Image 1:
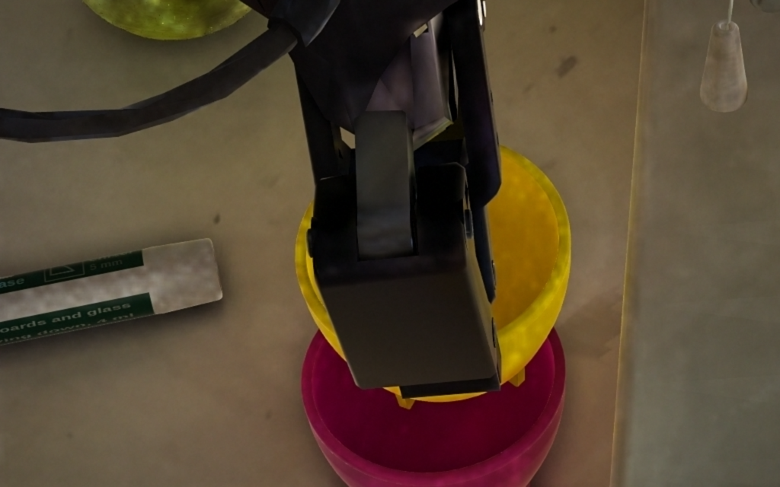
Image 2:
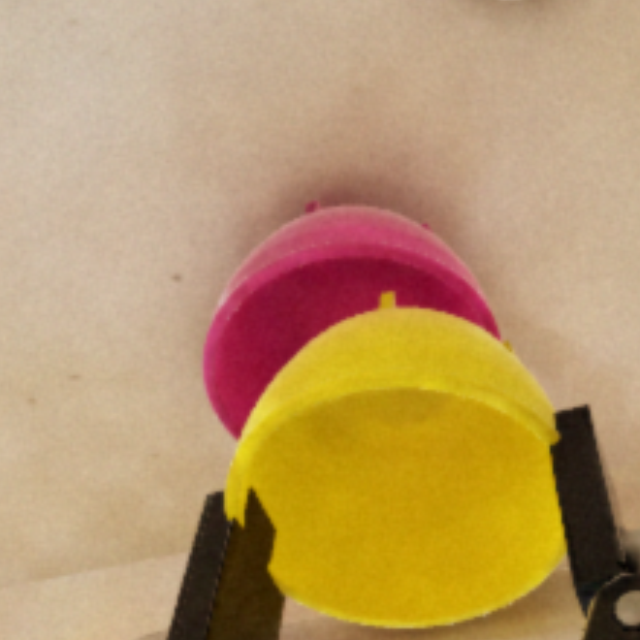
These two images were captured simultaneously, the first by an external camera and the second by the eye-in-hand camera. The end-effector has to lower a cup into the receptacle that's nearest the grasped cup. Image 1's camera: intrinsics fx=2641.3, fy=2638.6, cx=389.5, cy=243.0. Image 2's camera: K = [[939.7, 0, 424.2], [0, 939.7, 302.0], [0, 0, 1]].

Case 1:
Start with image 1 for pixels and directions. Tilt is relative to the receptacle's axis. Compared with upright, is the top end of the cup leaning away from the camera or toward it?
toward

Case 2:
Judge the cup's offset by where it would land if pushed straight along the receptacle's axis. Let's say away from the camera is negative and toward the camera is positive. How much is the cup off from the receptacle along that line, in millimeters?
-9 mm

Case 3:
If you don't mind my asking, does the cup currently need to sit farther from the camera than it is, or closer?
closer

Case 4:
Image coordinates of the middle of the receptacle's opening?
(432, 370)

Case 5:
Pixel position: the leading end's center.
(448, 330)

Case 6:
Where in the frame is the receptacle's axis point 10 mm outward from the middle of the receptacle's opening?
(428, 343)

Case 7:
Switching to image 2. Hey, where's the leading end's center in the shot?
(406, 384)

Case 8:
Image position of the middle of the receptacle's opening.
(355, 375)

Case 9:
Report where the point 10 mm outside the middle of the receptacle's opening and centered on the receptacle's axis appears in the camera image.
(356, 408)

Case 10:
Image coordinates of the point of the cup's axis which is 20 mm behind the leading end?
(405, 455)

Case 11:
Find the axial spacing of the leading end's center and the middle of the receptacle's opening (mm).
2

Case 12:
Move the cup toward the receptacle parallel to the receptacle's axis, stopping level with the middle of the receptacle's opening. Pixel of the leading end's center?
(405, 377)

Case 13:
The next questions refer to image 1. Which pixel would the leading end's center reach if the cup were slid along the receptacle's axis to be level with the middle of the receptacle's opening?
(449, 337)

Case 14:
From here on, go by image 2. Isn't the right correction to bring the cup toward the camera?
Yes

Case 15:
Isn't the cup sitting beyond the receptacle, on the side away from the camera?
Yes
